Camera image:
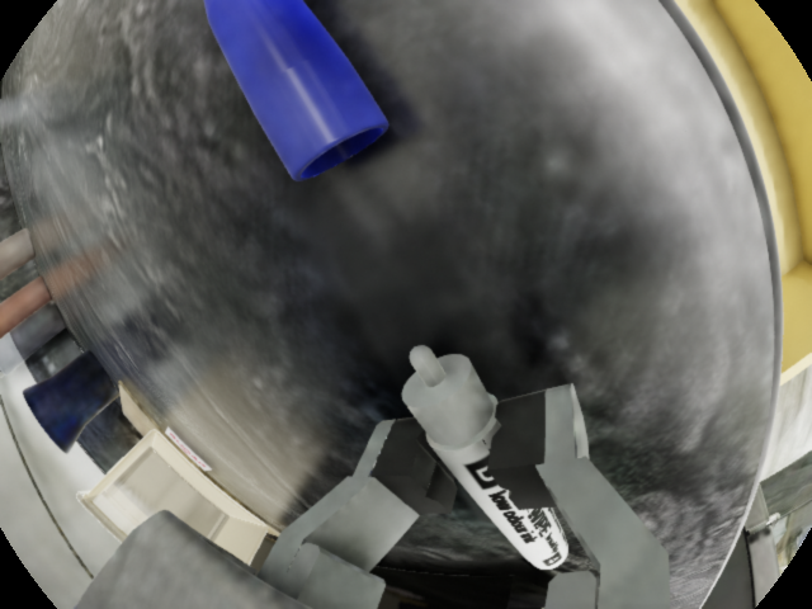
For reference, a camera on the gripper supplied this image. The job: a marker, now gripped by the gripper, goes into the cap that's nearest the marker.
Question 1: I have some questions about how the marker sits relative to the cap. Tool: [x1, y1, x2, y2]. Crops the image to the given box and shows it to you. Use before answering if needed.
[90, 0, 580, 490]
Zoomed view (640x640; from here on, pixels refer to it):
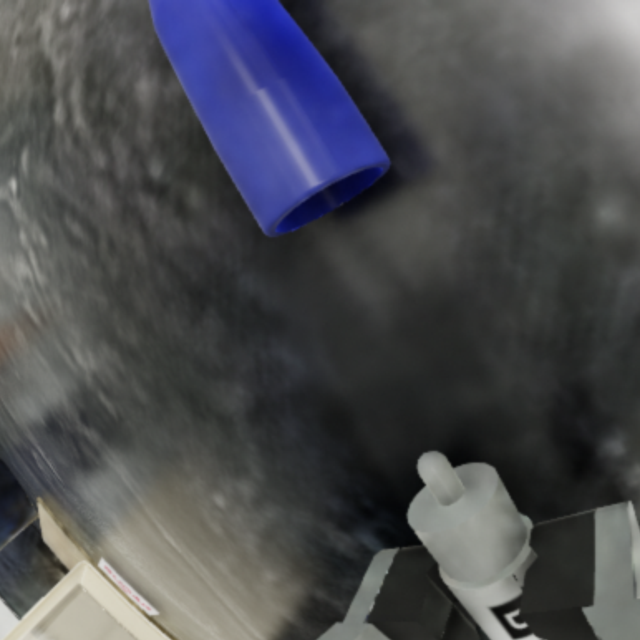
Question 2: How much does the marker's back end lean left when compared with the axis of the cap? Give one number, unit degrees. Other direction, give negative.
0
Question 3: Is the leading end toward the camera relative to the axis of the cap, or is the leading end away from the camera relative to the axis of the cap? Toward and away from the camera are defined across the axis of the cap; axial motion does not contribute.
toward
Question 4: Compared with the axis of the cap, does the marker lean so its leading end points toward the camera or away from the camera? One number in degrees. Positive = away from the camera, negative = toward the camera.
1
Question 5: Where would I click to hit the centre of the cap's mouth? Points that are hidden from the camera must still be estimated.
x=329, y=200
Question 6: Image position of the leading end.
x=425, y=454
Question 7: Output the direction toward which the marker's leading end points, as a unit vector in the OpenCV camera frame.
[-0.50, -0.82, -0.29]
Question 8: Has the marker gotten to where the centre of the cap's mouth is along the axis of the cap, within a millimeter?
no
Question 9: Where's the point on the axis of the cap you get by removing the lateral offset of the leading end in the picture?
x=457, y=417
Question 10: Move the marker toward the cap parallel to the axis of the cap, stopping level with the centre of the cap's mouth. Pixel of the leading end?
x=280, y=220
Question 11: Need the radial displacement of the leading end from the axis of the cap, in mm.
7.8 mm
